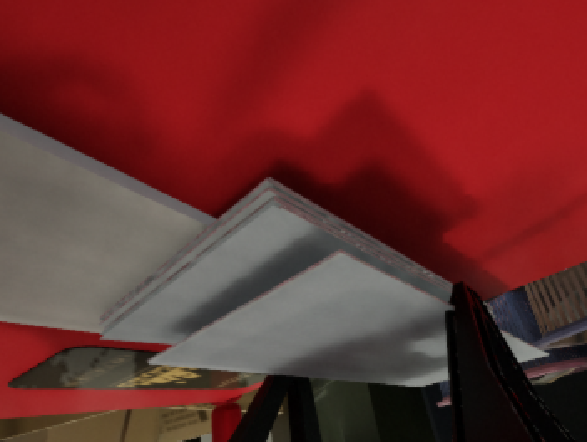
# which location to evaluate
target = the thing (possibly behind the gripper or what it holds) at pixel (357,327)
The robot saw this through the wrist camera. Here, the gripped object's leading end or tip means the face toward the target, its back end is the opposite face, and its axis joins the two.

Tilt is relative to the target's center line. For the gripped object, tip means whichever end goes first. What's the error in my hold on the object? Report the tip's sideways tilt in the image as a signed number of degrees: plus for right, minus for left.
4.6°

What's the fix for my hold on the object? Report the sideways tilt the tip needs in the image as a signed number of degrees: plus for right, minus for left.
-4.6°

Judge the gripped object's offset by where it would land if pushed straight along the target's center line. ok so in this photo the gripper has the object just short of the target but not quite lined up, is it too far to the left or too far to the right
too far to the right

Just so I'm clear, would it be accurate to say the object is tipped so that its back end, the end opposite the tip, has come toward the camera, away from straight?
Yes
